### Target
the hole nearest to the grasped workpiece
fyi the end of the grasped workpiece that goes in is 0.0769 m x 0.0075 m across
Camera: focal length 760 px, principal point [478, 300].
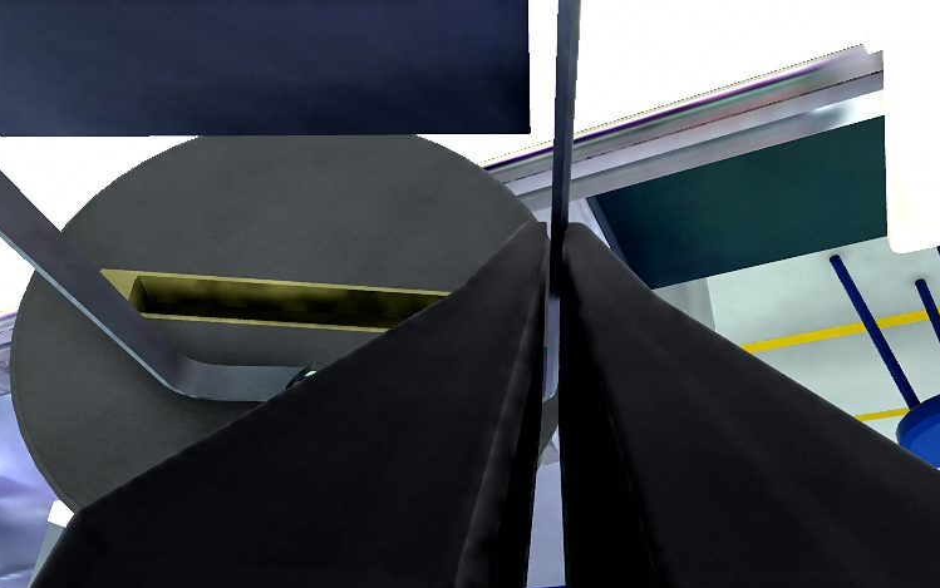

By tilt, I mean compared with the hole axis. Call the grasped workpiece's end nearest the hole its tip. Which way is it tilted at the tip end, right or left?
right

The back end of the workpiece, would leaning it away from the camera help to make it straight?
Yes

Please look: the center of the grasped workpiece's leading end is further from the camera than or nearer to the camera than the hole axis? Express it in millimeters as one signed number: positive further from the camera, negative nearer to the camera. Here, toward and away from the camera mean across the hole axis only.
-28.0

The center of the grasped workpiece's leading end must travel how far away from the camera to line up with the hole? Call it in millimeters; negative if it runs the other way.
28.0

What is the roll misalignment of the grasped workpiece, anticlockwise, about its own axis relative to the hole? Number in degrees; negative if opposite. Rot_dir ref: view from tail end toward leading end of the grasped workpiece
-2

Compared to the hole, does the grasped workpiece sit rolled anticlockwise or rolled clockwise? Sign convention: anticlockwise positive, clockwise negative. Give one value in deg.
-2

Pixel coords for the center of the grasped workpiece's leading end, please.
[366, 388]

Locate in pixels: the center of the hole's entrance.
[309, 304]

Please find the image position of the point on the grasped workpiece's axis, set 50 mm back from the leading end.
[296, 262]

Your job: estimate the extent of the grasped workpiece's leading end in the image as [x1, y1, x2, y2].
[199, 368, 537, 408]

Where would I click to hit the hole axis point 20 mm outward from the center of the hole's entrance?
[301, 251]

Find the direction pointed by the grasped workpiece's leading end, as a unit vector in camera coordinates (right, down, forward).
[0.07, 0.46, 0.88]

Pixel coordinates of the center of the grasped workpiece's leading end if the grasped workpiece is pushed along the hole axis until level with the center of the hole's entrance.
[366, 409]
